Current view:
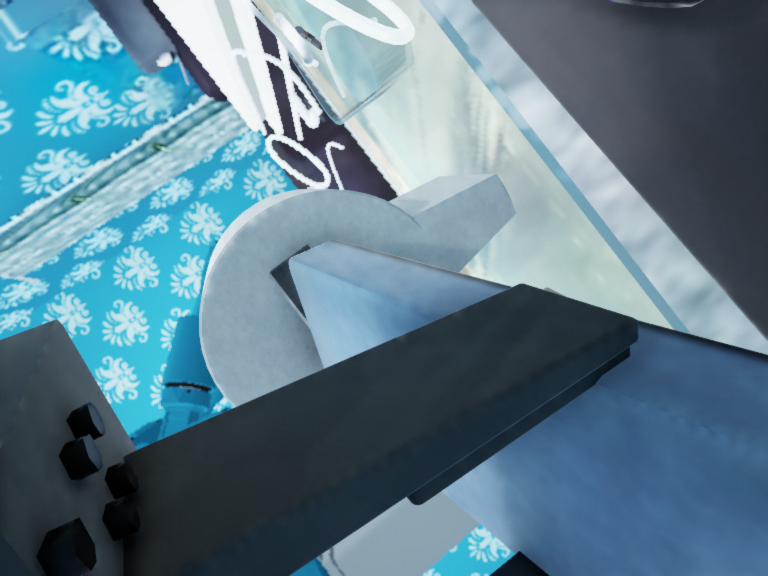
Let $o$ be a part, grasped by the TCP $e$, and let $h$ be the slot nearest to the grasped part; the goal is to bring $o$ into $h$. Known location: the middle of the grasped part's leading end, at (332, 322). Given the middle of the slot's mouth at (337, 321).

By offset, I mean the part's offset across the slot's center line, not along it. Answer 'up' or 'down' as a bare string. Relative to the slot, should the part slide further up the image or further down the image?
down

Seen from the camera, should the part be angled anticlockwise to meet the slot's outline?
Yes

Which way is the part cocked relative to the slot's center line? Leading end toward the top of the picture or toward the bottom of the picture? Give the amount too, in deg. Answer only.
Up, 2°

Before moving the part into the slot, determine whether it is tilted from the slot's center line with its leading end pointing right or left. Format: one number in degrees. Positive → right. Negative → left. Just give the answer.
-15

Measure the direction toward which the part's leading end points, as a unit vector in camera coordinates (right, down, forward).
[-0.56, -0.21, 0.80]

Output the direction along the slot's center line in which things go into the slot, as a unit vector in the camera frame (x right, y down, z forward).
[-0.32, -0.21, 0.92]

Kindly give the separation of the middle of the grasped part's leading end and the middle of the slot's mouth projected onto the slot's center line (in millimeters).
6.5 mm

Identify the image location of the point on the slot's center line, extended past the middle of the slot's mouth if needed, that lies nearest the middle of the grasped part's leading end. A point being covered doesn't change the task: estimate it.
(341, 326)

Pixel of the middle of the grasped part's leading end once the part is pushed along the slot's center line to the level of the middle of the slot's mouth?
(328, 318)
